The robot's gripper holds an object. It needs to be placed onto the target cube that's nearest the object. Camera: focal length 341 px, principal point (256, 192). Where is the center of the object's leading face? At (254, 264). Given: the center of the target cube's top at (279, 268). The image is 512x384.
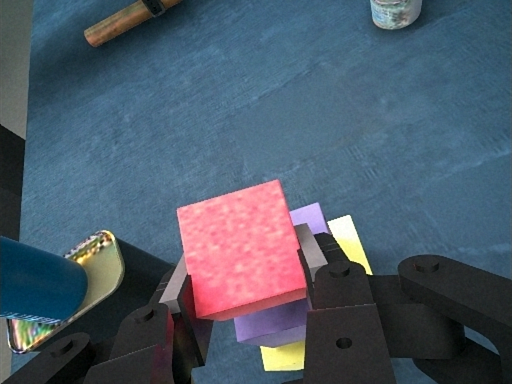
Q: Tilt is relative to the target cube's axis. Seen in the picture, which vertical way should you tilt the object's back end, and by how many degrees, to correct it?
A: Up, 5.6°

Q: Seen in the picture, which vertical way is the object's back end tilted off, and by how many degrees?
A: Down, 5.6°

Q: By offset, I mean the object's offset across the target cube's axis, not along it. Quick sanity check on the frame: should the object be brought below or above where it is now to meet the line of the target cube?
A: Above

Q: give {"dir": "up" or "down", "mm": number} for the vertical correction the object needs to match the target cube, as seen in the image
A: {"dir": "up", "mm": 2}

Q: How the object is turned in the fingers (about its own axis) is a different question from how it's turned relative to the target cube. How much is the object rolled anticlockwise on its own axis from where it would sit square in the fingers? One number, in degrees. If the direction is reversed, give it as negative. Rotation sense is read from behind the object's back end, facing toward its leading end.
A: 2.9

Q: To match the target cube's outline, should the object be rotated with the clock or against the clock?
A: with

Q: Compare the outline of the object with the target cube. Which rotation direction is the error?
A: Counterclockwise

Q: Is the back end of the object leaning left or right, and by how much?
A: Right, 11.9°

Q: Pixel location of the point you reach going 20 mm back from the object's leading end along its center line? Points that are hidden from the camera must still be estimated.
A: (246, 254)

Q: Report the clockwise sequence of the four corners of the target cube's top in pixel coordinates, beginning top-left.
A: (220, 233), (318, 200), (355, 311), (236, 343)

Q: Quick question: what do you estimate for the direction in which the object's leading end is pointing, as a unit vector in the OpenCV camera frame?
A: [0.13, 0.37, 0.92]

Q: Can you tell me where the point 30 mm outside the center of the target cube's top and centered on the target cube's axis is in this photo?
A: (257, 247)

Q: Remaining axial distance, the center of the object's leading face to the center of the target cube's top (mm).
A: 16 mm

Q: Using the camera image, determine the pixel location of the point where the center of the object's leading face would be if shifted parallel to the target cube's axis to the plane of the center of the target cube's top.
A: (267, 273)

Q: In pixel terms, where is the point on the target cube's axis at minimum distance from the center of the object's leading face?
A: (268, 258)
